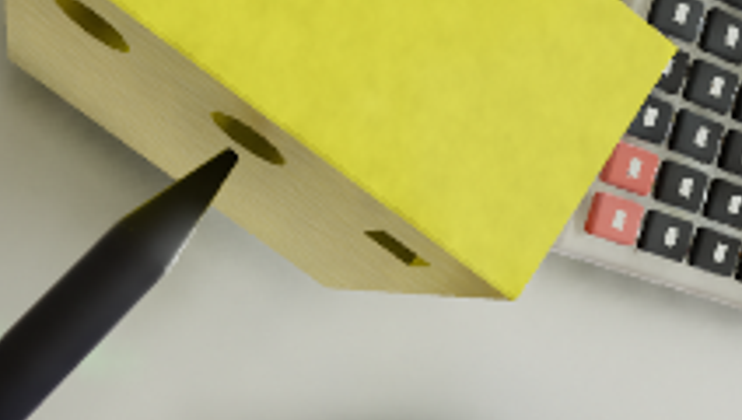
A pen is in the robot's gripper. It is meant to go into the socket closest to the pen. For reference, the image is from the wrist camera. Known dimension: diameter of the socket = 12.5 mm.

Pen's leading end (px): (232, 153)
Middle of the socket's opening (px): (248, 138)
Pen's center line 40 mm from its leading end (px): (31, 359)
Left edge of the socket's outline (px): (210, 112)
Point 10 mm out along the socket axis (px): (207, 197)
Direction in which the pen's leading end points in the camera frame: [0.66, -0.70, 0.27]
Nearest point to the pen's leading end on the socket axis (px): (238, 152)
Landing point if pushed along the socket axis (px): (241, 140)
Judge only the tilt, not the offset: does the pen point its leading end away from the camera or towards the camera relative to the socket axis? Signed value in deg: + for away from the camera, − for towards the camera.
8
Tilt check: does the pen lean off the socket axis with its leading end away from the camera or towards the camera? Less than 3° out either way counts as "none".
Away
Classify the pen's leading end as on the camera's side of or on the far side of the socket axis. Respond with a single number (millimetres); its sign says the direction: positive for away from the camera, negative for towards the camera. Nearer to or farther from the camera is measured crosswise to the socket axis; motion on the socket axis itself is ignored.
3.1
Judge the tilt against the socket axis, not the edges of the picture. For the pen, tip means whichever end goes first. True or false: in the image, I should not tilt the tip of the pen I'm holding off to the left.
False
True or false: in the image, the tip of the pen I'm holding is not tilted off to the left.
True
